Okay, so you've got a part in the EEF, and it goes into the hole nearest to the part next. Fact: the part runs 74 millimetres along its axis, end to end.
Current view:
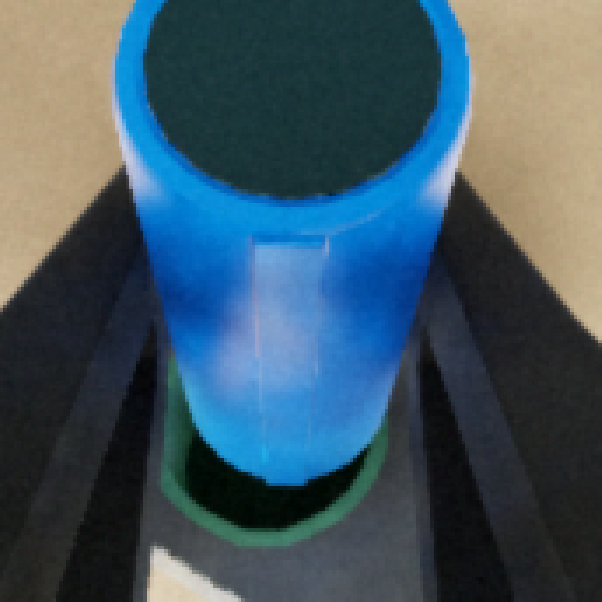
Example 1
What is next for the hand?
Swing the part's rear end 3° left and 3° to the far side, pivoting on its leading end. Shift the part 3.4 mm left and 3.2 mm to the near side. Then guide it straight in.
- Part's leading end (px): (287, 391)
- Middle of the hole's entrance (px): (265, 428)
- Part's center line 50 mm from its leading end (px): (290, 221)
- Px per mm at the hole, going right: 9.0
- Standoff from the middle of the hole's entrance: 1.4 mm
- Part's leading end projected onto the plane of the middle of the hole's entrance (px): (288, 394)
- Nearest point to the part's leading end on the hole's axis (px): (264, 424)
